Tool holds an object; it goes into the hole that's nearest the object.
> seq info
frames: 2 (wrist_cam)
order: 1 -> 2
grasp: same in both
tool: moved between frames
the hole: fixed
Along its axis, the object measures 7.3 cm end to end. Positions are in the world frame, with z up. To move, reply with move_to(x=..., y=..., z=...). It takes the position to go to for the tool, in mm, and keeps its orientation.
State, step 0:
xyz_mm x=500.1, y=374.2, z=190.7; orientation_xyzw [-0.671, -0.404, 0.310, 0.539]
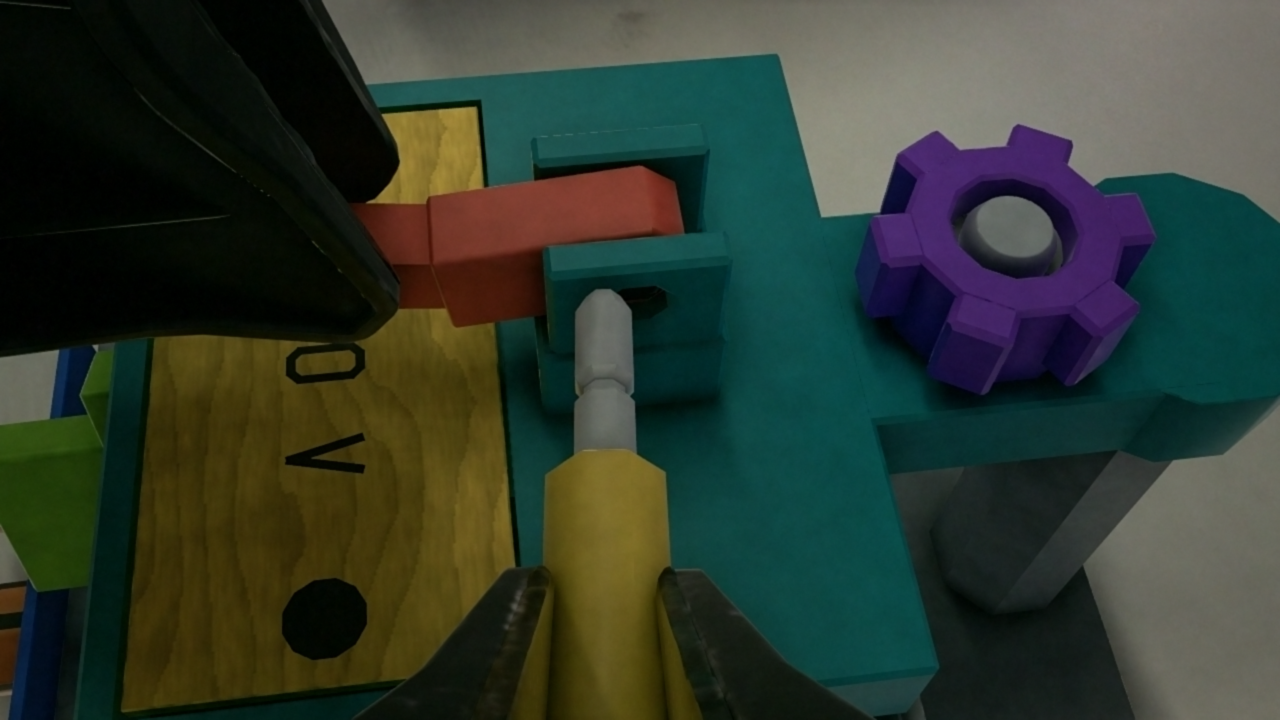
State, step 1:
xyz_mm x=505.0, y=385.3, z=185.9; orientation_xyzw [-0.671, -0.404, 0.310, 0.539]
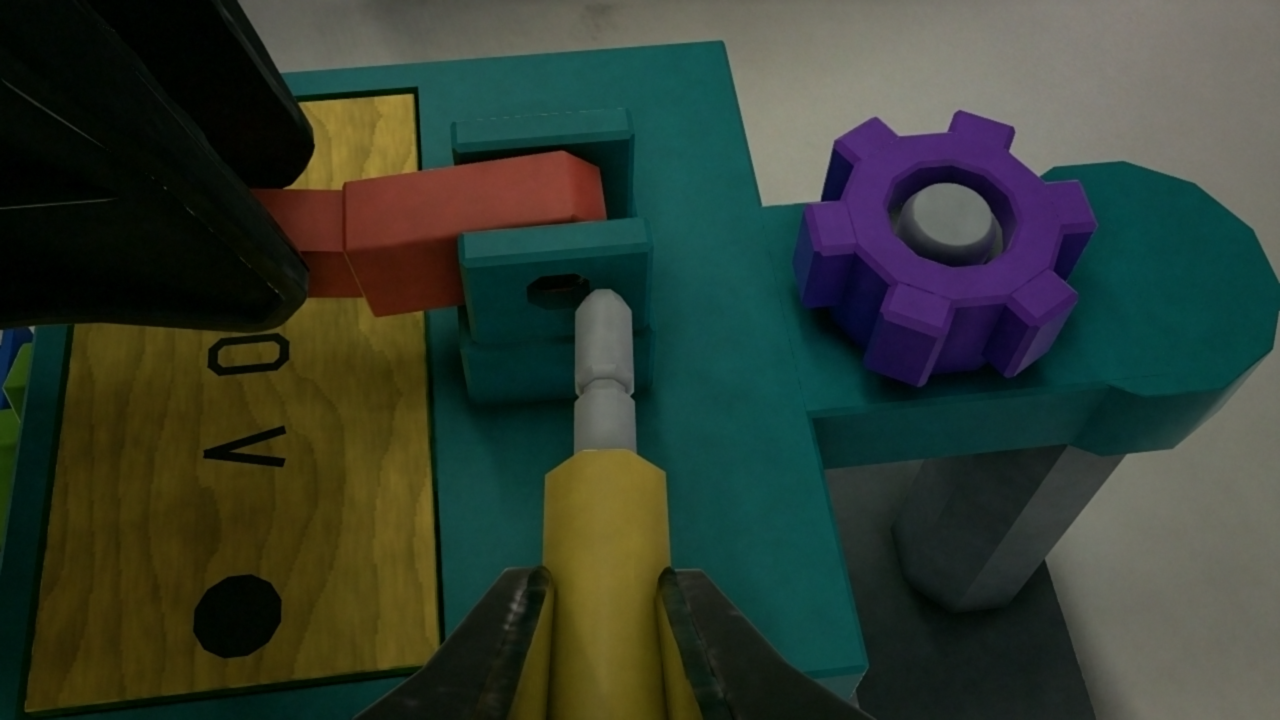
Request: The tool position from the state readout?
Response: x=505.0, y=385.3, z=185.9

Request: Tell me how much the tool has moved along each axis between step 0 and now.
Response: x=4.9, y=11.1, z=-4.8
